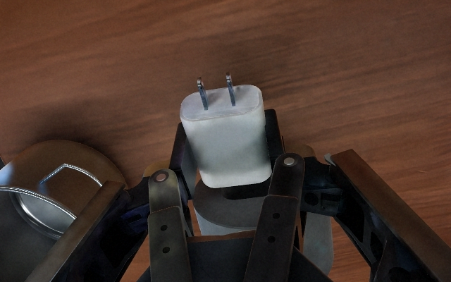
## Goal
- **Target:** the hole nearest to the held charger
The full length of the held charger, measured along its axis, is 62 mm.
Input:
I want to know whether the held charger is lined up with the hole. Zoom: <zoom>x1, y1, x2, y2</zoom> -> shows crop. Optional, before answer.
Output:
<zoom>120, 0, 350, 230</zoom>
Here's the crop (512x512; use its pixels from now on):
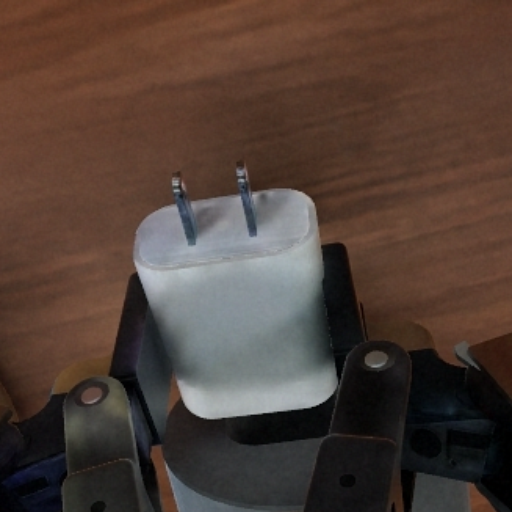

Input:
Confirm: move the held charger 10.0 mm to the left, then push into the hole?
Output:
Not yet. That move goes the wrong way. Tilt the held charger's rear end 17.2 degrees away from the viewer, pivoting on its leading end. Move the held charger 10.0 mm to the right. Then push it straight in.
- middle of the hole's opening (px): (306, 408)
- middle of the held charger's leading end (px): (260, 378)
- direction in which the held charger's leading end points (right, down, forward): [0.18, 0.72, 0.67]

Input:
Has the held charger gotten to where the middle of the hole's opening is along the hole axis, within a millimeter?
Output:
no
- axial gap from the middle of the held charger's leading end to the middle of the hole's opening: 11.6 mm
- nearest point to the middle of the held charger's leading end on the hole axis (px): (299, 369)
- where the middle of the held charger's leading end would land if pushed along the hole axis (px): (268, 417)
